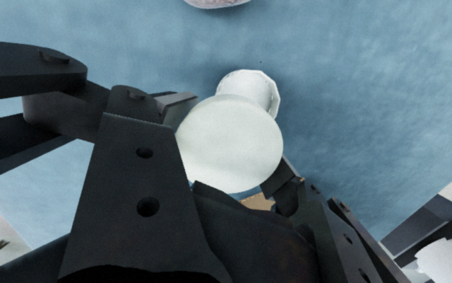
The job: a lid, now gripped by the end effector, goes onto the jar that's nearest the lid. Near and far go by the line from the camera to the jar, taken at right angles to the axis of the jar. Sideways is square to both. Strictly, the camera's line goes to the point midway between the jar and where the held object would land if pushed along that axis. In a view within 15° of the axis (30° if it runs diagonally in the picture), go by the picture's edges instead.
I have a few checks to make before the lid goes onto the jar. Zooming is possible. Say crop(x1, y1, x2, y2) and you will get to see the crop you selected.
crop(130, 10, 340, 220)
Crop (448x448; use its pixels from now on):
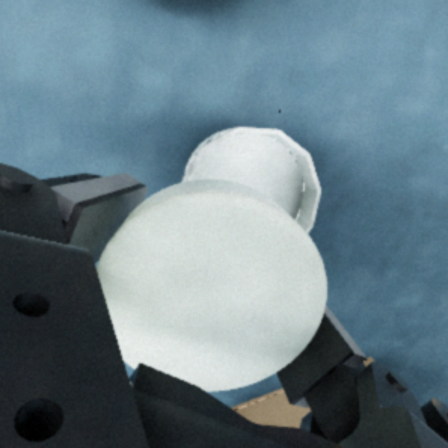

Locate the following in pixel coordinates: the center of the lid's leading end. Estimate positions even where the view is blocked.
(208, 279)

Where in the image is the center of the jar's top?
(249, 206)

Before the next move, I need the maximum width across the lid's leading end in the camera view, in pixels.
195

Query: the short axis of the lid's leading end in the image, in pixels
173

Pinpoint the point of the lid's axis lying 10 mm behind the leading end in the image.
(209, 297)

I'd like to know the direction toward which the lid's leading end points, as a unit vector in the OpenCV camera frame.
[-0.02, -0.47, 0.88]

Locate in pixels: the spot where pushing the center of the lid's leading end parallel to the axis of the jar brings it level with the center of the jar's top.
(204, 239)

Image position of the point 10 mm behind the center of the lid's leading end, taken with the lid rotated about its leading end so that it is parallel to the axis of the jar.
(210, 297)

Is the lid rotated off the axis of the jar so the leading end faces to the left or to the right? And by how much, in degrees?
1° right

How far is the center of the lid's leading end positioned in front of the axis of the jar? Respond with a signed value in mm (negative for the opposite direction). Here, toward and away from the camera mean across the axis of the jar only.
-6

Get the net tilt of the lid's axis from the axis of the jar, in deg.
1
